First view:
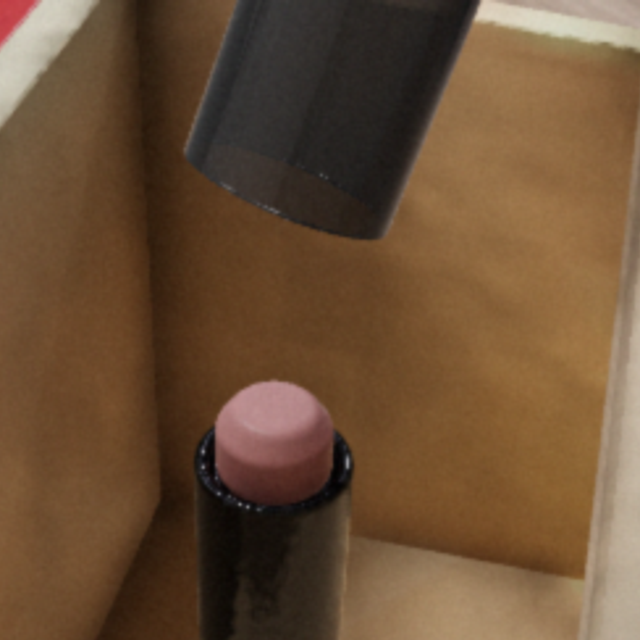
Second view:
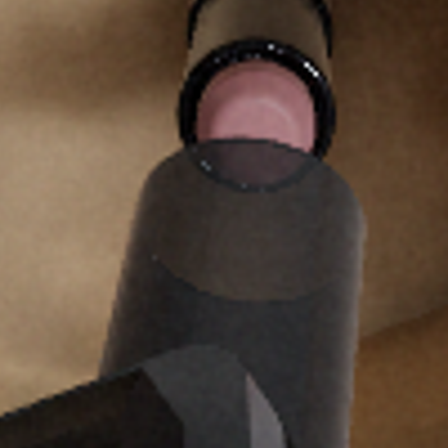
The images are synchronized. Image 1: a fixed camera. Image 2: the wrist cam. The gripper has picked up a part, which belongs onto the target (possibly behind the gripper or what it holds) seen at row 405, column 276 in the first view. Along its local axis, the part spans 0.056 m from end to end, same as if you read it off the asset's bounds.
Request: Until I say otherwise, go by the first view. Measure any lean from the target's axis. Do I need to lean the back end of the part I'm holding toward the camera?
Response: Yes.
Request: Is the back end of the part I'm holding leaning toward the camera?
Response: No.
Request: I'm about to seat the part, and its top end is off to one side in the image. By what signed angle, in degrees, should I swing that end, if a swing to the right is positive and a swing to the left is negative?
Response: -18°
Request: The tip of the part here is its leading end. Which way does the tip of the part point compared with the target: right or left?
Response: Left
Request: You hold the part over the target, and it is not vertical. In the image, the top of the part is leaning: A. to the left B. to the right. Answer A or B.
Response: B
